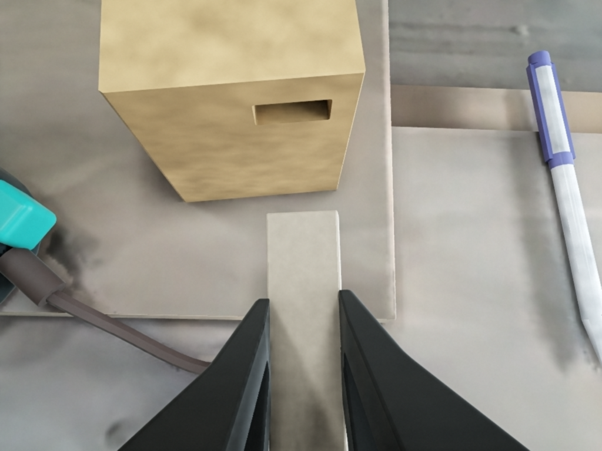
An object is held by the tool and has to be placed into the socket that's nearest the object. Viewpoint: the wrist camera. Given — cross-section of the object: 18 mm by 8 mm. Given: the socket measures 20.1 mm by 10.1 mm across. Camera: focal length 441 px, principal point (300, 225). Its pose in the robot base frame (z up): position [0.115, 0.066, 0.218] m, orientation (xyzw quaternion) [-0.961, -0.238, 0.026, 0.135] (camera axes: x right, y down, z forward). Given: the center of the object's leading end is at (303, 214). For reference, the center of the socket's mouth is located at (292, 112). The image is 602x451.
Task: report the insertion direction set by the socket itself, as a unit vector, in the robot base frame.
[-0.55, 0.84, 0.00]
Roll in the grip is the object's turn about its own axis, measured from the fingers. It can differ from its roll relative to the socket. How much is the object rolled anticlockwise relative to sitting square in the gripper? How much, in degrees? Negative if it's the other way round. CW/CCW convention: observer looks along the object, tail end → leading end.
7
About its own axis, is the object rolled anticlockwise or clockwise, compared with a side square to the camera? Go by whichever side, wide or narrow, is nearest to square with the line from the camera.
Anticlockwise
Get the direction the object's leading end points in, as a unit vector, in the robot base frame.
[-0.49, 0.87, 0.12]
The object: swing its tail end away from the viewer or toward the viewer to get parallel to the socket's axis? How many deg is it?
Toward, 7°
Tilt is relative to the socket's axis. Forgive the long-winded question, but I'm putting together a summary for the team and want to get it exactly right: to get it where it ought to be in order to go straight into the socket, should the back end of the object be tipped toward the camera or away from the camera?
Toward
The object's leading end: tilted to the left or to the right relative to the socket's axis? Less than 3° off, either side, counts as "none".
Right
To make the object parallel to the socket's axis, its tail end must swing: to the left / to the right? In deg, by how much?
Right, 4°
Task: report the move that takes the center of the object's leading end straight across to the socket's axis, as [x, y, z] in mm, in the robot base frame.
[-0.4, -0.3, 6.8]
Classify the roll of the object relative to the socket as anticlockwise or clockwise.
Anticlockwise
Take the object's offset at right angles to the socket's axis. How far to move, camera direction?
7 mm toward the camera.
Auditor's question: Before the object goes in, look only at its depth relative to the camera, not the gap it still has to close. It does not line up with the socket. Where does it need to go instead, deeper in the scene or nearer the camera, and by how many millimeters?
Nearer the camera, 7 mm
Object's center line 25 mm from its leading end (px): (305, 312)
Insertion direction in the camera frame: [-0.09, -0.96, 0.27]
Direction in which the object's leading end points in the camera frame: [-0.03, -0.99, 0.16]
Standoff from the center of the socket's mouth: 0.025 m
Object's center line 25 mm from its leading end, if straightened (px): (312, 311)
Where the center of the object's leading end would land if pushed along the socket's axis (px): (294, 125)
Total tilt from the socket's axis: 8°
